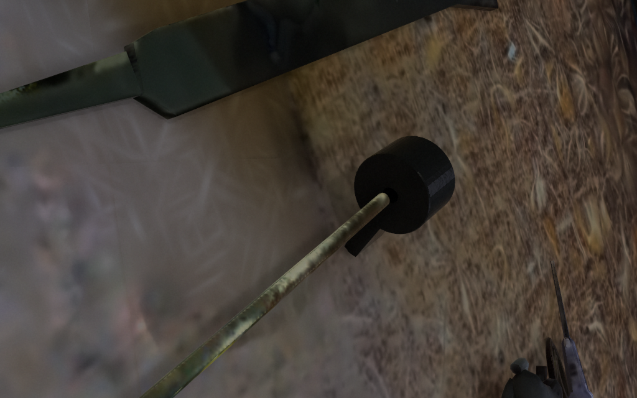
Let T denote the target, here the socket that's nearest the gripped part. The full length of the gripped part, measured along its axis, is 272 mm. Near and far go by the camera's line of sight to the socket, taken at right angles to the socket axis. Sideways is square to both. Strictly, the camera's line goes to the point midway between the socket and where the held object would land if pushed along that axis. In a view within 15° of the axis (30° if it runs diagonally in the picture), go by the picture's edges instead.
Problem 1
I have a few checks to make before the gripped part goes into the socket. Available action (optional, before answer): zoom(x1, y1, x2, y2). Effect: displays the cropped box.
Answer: zoom(330, 150, 430, 250)
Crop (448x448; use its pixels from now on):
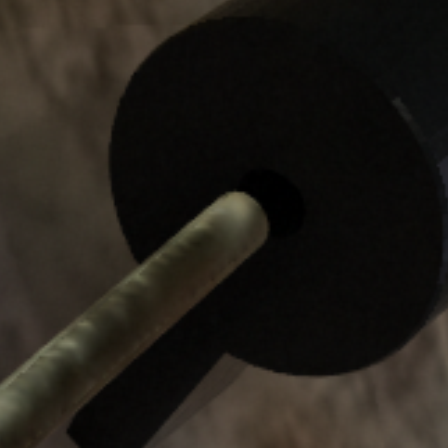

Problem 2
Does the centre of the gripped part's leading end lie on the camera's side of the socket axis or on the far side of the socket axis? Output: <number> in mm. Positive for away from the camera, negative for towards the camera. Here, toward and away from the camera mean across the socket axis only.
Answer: -1.6

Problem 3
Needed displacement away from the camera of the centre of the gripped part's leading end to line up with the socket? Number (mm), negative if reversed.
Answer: 1.6

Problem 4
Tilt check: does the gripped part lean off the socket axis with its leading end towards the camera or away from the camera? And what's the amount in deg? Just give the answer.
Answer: Towards, 4 deg

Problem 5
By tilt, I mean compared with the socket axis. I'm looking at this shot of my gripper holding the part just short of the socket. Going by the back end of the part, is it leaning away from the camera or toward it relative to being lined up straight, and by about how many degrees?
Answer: Away from the camera, 4°

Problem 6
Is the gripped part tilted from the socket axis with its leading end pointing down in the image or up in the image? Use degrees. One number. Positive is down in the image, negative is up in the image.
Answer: 0

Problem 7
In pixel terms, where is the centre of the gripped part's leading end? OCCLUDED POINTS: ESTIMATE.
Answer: (242, 220)

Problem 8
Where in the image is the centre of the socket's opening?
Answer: (270, 203)

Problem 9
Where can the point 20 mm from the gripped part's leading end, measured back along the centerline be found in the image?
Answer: (87, 338)

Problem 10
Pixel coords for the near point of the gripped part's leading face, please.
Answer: (261, 206)

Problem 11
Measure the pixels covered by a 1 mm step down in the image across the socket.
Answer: 13.3

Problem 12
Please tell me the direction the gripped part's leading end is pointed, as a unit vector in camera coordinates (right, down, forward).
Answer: [0.60, -0.40, 0.69]

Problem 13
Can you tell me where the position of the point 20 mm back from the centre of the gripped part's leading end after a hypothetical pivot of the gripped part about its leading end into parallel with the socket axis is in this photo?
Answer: (97, 329)

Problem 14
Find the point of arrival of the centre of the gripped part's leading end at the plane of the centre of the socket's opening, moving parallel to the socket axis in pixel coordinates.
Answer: (282, 190)

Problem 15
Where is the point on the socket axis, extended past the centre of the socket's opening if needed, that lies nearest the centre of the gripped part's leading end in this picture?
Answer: (230, 233)
